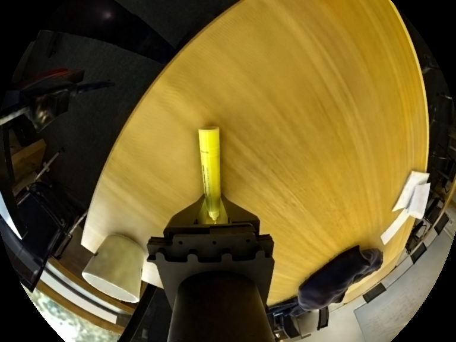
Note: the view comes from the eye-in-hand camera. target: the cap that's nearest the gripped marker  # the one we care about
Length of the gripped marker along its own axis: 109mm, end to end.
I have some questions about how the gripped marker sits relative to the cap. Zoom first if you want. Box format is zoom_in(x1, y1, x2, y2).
zoom_in(160, 160, 260, 260)
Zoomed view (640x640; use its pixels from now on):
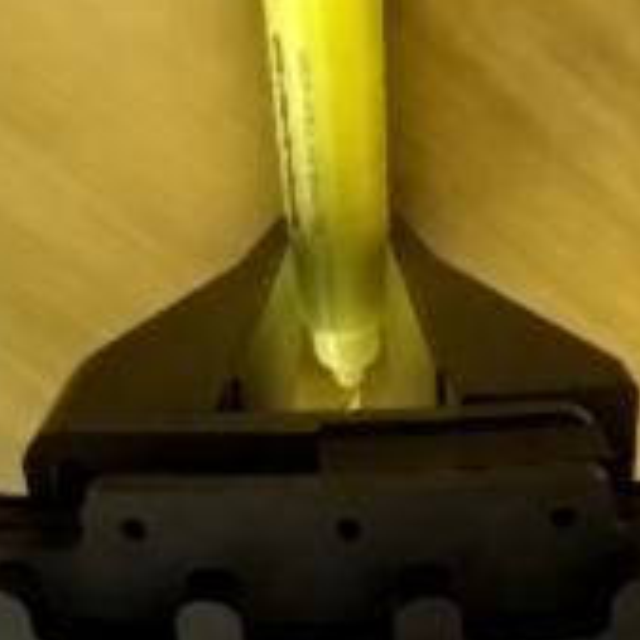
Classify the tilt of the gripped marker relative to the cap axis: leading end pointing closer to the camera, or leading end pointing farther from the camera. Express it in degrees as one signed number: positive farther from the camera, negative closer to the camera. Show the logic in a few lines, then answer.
Leading end at (350, 384)
50 mm back along its center line: (332, 161)
If it were straight, that would be at (331, 163)
The difference has a component of 1.9 px farther from the camera
At about 3.32 px/mm, that's 1.9 / 3.32 = 0.6 mm
Its back end leans asin(0.6 / 50) = 1° that way, so its leading end points closer to the camera
Final answer: -1
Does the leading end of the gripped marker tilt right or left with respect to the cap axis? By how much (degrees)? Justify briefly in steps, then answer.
Leading end at (350, 384)
50 mm back along its center line: (332, 161)
If it were straight, that would be at (331, 163)
The difference has a component of 1.5 px right
At about 6.18 px/mm, that's 1.5 / 6.18 = 0.2 mm
Its back end leans asin(0.2 / 50) = 0° that way
Final answer: 0 deg
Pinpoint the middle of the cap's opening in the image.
(316, 390)
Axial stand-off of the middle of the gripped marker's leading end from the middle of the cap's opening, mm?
0.7 mm
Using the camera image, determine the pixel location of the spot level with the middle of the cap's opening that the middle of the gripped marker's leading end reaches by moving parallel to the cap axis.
(350, 387)
